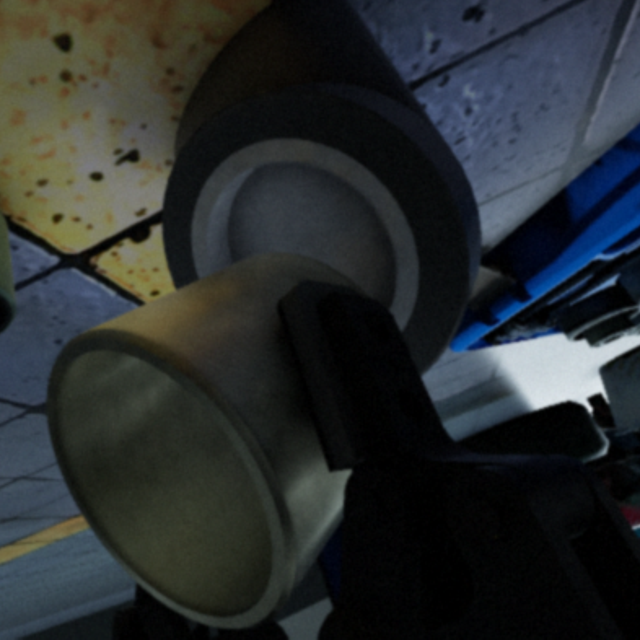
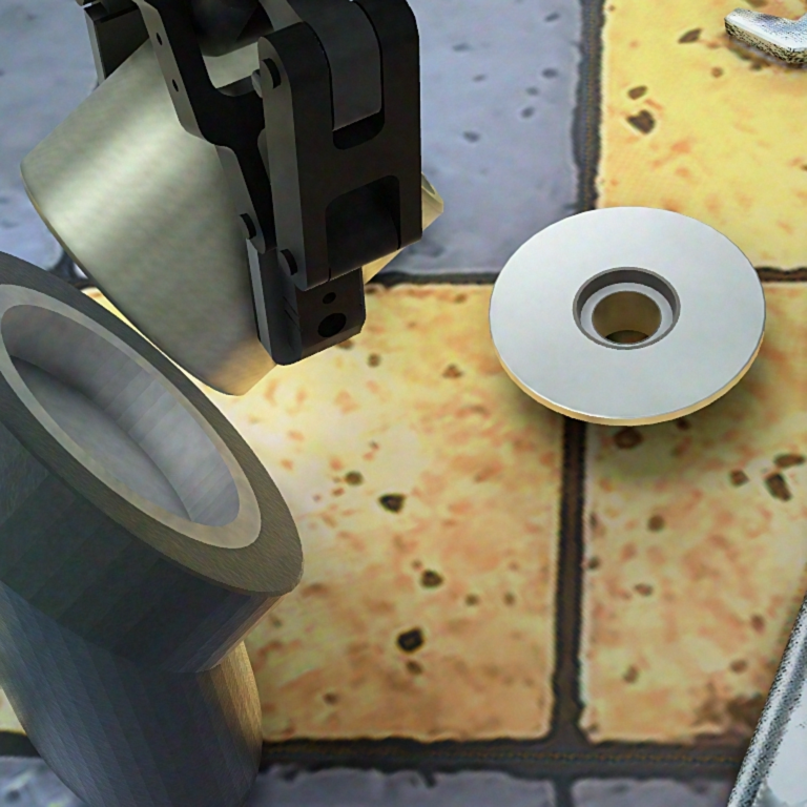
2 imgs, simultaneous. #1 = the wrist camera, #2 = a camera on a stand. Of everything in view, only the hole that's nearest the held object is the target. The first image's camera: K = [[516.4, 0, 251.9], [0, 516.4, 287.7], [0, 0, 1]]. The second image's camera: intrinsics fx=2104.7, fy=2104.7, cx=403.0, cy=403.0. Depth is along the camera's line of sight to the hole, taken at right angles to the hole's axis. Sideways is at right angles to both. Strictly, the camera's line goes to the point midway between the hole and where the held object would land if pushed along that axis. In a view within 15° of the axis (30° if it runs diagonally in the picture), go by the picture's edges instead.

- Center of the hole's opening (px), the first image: (292,264)
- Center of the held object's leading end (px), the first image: (295,363)
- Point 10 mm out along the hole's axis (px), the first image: (279,276)
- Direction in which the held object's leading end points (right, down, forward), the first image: [0.57, -0.31, 0.76]
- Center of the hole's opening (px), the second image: (123,413)
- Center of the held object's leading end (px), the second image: (132,280)
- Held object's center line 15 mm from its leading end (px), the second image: (182,233)
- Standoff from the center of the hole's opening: 28.7 mm
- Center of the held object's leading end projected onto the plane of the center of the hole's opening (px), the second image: (47,373)
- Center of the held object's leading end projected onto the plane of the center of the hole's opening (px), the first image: (330,321)

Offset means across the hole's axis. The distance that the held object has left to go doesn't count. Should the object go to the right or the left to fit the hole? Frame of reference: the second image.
It should go to the right.

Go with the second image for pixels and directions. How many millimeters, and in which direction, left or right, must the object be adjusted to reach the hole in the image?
18.4 mm, right

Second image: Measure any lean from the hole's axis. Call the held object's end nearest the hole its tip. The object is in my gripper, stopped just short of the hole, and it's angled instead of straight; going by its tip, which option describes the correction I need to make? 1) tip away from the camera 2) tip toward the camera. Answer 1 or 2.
1

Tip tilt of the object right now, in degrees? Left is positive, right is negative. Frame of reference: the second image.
+4°

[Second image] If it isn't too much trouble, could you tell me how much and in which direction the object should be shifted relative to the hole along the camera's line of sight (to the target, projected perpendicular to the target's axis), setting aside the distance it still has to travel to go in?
14.0 mm away from the camera

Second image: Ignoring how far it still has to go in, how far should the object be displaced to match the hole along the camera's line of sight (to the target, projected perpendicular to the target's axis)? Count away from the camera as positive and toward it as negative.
+14.0 mm

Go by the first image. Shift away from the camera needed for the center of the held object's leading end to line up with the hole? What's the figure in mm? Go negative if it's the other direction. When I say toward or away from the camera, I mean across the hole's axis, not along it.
-5.7
